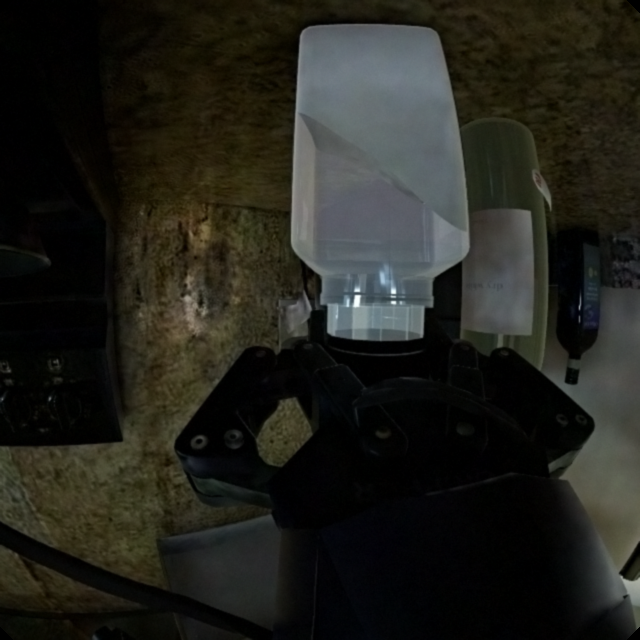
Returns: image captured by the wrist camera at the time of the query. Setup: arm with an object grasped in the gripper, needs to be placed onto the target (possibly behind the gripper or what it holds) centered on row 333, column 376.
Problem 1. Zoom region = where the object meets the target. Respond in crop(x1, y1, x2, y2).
crop(280, 280, 470, 470)
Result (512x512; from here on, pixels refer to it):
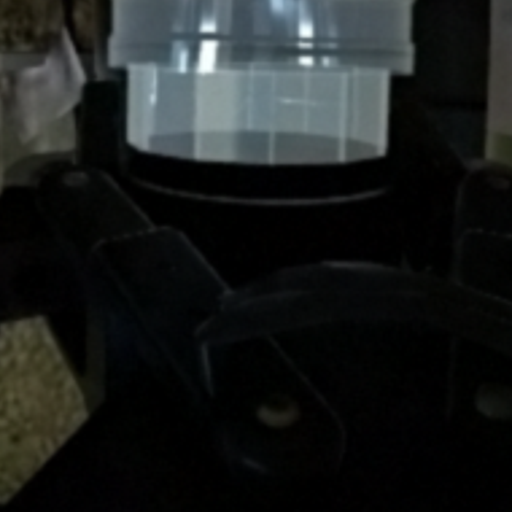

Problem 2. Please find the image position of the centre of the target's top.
x=258, y=144

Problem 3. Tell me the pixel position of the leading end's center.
x=262, y=167

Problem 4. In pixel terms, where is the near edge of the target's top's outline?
x=257, y=164

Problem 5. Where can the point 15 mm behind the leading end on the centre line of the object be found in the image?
x=258, y=244

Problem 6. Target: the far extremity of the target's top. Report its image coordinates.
x=259, y=130

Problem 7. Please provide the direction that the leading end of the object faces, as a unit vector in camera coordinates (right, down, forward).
[0.00, -0.99, -0.14]

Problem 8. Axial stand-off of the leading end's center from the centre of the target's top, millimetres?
4.4 mm

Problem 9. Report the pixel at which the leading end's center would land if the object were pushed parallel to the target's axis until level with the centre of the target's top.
x=262, y=144

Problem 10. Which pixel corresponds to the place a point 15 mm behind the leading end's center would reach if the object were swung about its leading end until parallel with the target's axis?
x=258, y=245

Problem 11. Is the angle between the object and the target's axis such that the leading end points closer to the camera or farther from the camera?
Closer

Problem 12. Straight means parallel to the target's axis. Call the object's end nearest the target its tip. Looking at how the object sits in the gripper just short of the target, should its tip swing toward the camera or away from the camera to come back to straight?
Its tip should swing 3° away from the camera.

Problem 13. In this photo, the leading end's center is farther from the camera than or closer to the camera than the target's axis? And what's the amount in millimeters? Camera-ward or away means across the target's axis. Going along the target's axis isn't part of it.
Can't tell exactly from this view: somewhere between 8.0 mm closer and 9.0 mm farther. I'd look again from closer, or from another side.

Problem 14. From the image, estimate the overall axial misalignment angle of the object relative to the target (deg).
3°
